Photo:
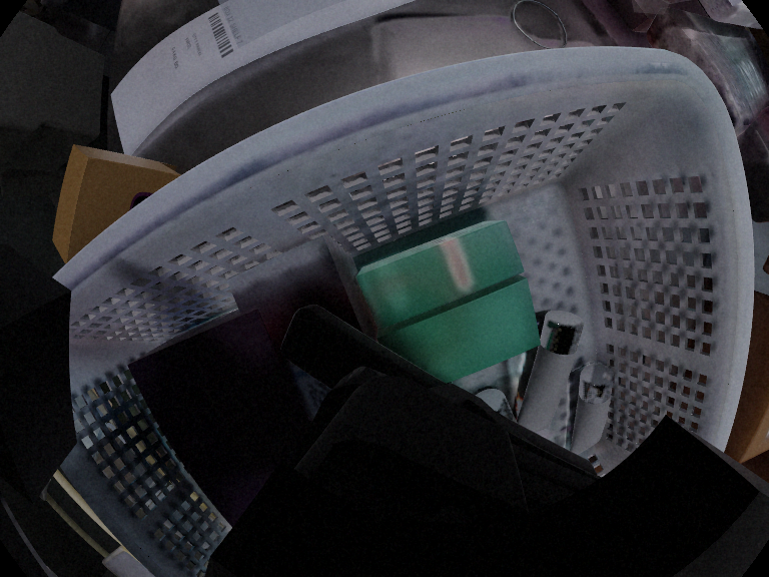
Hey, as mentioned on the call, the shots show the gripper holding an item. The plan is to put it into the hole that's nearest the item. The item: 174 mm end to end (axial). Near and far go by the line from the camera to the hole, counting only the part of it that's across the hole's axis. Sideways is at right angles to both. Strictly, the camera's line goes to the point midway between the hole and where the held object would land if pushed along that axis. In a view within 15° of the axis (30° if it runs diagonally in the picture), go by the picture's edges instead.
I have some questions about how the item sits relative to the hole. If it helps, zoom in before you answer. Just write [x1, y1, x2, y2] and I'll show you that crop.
[120, 110, 460, 450]
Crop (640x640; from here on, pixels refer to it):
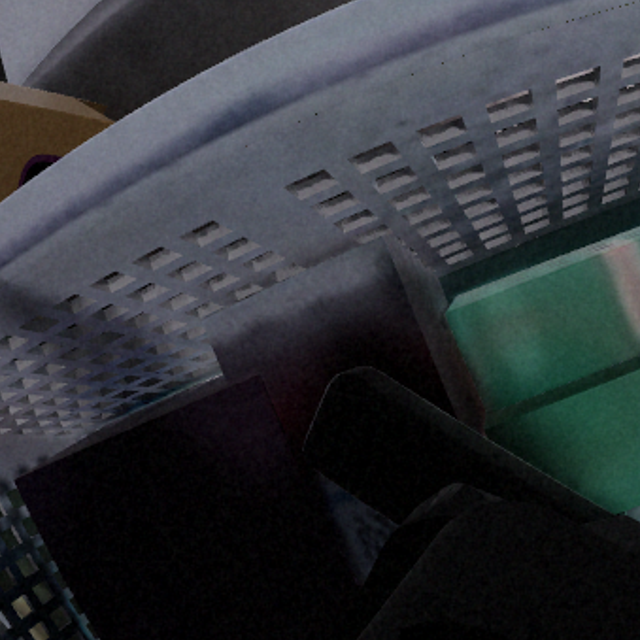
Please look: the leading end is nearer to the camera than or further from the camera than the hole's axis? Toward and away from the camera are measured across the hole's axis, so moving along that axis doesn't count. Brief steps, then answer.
Leading end at [326, 408], hole at [41, 200]
Gap along the axis ≈ 118.8 mm
Pushed straight in, it lands at [38, 191]
Its miss has a component of 7.7 px nearer to the camera
Scale that way ≈ 2.41 px/mm
Offset = 7.7 / 2.41 = 3.2 mm
So: nearer
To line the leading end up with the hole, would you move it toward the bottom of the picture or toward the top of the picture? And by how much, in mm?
down, 1.7 mm
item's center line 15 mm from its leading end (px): [384, 446]
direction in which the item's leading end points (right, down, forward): [-0.86, -0.49, 0.16]
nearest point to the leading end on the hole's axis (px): [326, 417]
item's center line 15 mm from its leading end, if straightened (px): [384, 446]
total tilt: 0°
